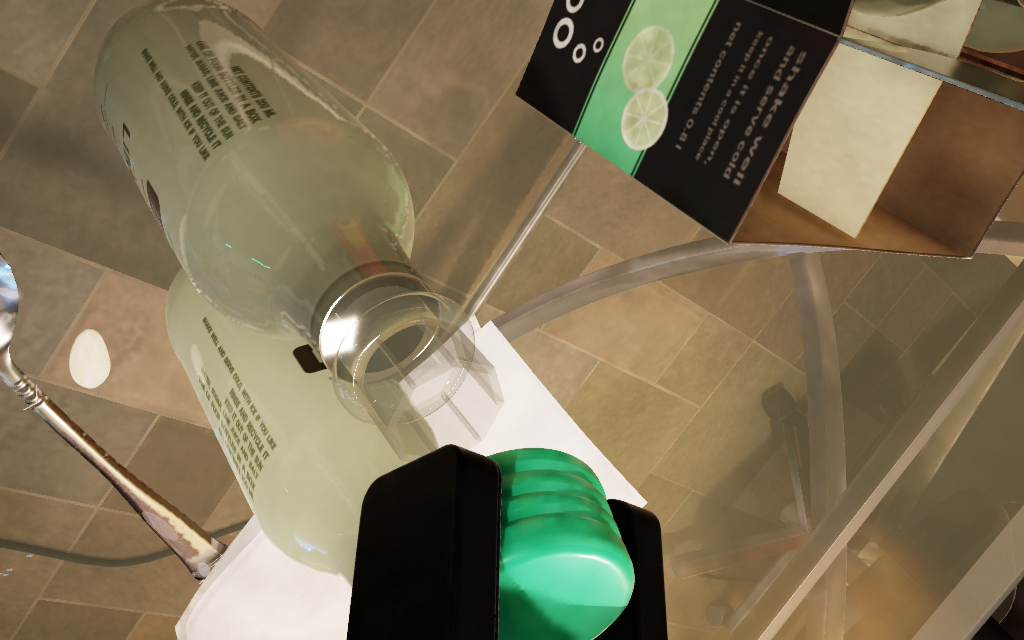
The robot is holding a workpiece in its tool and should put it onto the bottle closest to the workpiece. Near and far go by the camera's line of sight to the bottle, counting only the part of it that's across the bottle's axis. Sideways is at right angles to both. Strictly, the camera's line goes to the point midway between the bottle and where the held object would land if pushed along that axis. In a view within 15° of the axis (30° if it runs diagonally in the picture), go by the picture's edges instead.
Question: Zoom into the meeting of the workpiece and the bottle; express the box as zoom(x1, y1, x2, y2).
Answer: zoom(220, 270, 590, 640)
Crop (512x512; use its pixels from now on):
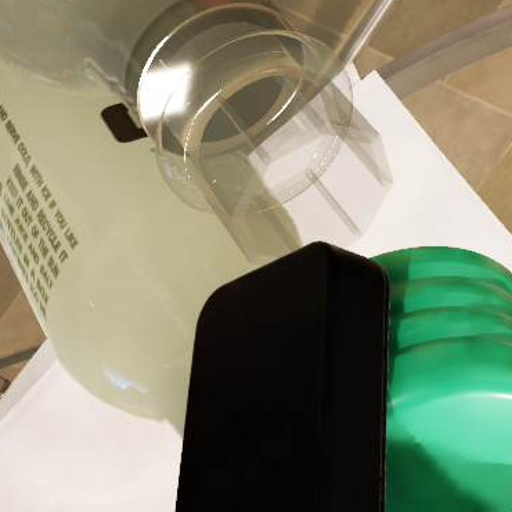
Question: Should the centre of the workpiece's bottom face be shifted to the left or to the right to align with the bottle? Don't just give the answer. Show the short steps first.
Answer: Leading end at [402, 331], bottle at [315, 199]
Gap along the axis ≈ 22.8 mm
Pushed straight on, it lands at [301, 202]
Its miss has a component of 12.2 px to the left
Scale that way ≈ 8.93 px/mm
Offset = 12.2 / 8.93 = 1.4 mm
Final answer: Right
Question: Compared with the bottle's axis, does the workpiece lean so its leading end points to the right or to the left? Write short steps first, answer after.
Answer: Leading end at [402, 331]
10 mm back along its center line: [426, 412]
If it were straight, that would be at [454, 398]
The difference has a component of 29.9 px to the left
At about 10.61 px/mm, that's 29.9 / 10.61 = 2.8 mm
Its tail end leans asin(2.8 / 10) = 16° that way, so its leading end points to the right
Final answer: Right
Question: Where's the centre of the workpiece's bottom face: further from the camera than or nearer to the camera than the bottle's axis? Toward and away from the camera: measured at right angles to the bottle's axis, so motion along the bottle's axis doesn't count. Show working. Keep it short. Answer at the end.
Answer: Leading end at [402, 331], bottle at [315, 199]
Gap along the axis ≈ 22.8 mm
Pushed straight on, it lands at [301, 202]
Its miss has a component of 6.1 px nearer to the camera
Scale that way ≈ 6.13 px/mm
Offset = 6.1 / 6.13 = 1.0 mm
Final answer: Nearer
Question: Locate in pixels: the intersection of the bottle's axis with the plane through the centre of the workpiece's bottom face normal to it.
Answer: [416, 327]
